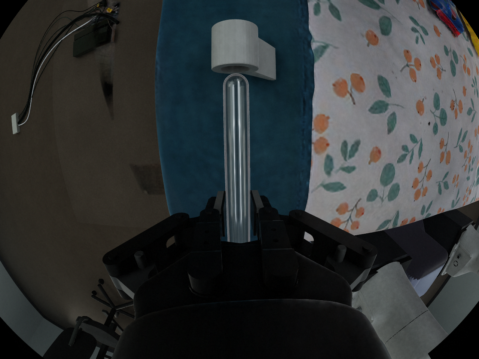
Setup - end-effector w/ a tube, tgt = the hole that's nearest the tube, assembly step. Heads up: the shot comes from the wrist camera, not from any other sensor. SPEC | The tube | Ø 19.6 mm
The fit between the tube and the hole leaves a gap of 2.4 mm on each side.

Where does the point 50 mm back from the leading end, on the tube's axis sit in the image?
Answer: [236, 136]
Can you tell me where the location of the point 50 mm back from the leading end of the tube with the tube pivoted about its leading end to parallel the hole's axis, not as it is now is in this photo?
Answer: [236, 136]
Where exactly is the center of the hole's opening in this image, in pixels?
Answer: [235, 69]
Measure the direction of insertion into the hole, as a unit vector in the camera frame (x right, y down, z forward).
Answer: [-0.01, -0.94, -0.34]
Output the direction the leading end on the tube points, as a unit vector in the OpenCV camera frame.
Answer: [-0.02, -0.98, -0.21]
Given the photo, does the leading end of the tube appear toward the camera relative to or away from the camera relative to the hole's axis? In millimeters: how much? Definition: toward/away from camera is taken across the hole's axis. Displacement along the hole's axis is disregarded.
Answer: Unclear from this view: probably between 21.0 mm toward and 5.0 mm toward. I'd look again from closer, or from another side.
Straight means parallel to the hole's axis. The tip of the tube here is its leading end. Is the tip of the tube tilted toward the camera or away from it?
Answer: away
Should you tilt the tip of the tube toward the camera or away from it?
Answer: toward
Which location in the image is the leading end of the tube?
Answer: [235, 74]
